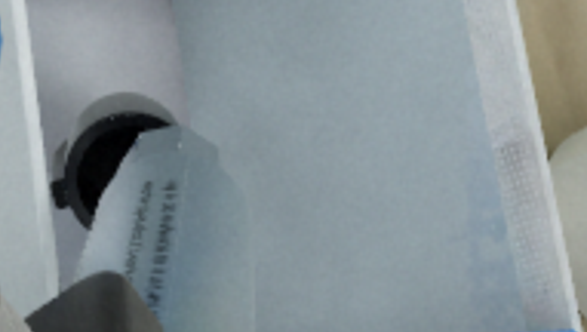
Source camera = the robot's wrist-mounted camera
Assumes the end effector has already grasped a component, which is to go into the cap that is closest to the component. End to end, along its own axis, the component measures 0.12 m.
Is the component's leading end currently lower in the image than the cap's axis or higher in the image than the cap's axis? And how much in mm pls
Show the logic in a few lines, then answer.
Leading end at (172, 176), cap at (131, 179)
Gap along the axis ≈ 20.2 mm
Pushed straight in, it lands at (165, 154)
Its miss has a component of 24.6 px up in the image
Scale that way ≈ 6.03 px/mm
Offset = 24.6 / 6.03 = 4.1 mm
Answer: Higher, 4.1 mm
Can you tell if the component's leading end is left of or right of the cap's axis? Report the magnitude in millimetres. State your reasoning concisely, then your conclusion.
Leading end at (172, 176), cap at (131, 179)
Gap along the axis ≈ 20.2 mm
Pushed straight in, it lands at (165, 154)
Its miss has a component of 34.1 px right
Scale that way ≈ 6.11 px/mm
Offset = 34.1 / 6.11 = 5.6 mm
Answer: Right, 5.6 mm
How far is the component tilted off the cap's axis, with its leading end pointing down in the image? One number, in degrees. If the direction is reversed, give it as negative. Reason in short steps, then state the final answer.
Leading end at (172, 176)
50 mm back along its center line: (153, 283)
If it were straight, that would be at (198, 251)
The difference has a component of 32.5 px down in the image
At about 8.27 px/mm, that's 32.5 / 8.27 = 3.9 mm
Its tail end leans asin(3.9 / 50) = 4° that way, so its leading end points up in the image
Answer: -4
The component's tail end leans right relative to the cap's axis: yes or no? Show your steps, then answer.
Leading end at (172, 176)
50 mm back along its center line: (153, 283)
If it were straight, that would be at (198, 251)
The difference has a component of 43.7 px left
At about 8.47 px/mm, that's 43.7 / 8.47 = 5.2 mm
Its tail end leans asin(5.2 / 50) = 6° that way, so its leading end points right
Answer: No
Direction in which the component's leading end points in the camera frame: [0.07, -0.23, 0.97]
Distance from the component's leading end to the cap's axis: 6.9 mm
